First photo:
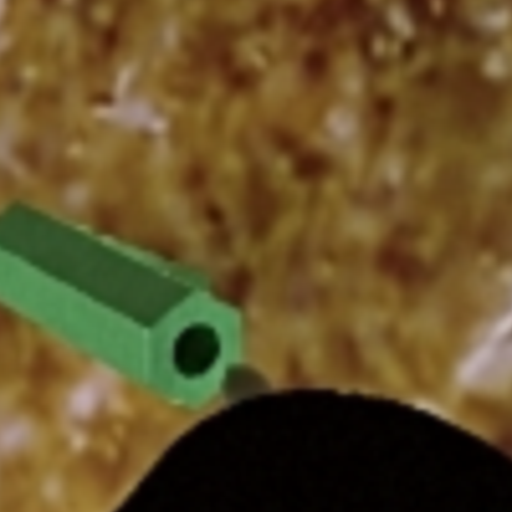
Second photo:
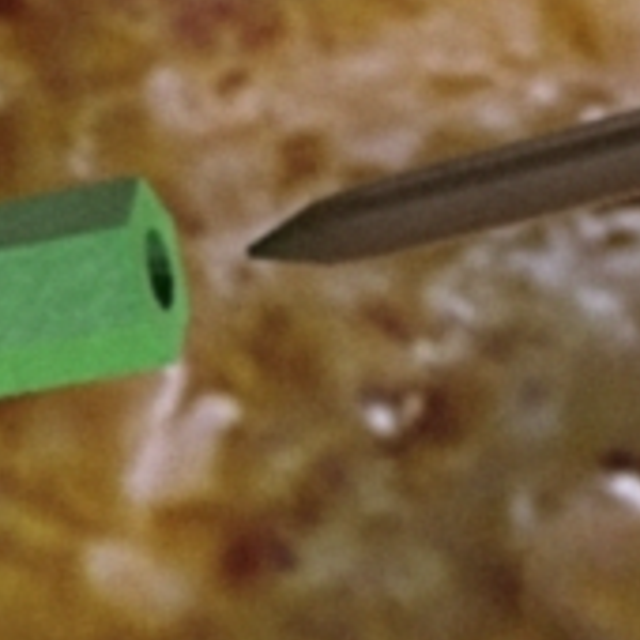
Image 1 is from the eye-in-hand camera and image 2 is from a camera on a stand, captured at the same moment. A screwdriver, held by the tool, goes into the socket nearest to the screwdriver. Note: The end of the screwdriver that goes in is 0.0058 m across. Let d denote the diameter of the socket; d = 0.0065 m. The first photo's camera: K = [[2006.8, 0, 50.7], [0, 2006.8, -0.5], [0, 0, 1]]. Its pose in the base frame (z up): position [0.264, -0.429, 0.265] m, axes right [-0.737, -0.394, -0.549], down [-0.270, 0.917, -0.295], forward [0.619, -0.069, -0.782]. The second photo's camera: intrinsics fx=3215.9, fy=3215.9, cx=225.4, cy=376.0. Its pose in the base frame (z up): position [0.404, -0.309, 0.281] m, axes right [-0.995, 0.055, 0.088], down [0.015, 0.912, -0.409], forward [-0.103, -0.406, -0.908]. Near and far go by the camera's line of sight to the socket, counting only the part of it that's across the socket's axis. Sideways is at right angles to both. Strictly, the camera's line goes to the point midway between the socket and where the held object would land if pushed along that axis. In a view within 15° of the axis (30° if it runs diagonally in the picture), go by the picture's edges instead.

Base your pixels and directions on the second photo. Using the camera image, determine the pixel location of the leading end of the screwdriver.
(250, 252)
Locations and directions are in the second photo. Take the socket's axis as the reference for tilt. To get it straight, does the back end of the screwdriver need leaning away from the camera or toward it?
Away from the camera
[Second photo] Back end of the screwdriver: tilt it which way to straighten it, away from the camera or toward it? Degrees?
Away from the camera, 21°
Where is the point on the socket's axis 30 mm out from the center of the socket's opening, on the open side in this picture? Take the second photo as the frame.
(549, 194)
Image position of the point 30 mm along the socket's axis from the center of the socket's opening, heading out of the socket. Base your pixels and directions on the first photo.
(352, 435)
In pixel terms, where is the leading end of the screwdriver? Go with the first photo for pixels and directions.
(230, 369)
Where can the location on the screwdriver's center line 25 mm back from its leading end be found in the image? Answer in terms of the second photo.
(532, 178)
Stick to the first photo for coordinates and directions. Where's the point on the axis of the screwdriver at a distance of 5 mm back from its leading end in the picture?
(239, 382)
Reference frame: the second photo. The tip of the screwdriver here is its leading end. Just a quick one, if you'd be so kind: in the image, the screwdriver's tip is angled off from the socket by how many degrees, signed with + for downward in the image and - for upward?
+3°
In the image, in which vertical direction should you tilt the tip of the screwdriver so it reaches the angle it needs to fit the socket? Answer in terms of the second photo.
Up
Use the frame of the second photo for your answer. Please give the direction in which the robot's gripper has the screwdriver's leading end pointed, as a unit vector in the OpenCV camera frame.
[-0.79, 0.18, 0.59]
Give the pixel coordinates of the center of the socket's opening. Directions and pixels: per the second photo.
(159, 269)
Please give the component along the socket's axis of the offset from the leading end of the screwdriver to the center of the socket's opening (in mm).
7.1 mm
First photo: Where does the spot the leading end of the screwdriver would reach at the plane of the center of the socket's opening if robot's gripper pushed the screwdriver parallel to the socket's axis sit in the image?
(196, 351)
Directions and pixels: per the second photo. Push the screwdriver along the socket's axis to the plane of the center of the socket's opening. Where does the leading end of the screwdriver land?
(159, 270)
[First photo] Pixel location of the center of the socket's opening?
(196, 350)
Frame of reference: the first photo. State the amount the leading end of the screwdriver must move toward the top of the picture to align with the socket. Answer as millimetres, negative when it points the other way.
+0.1
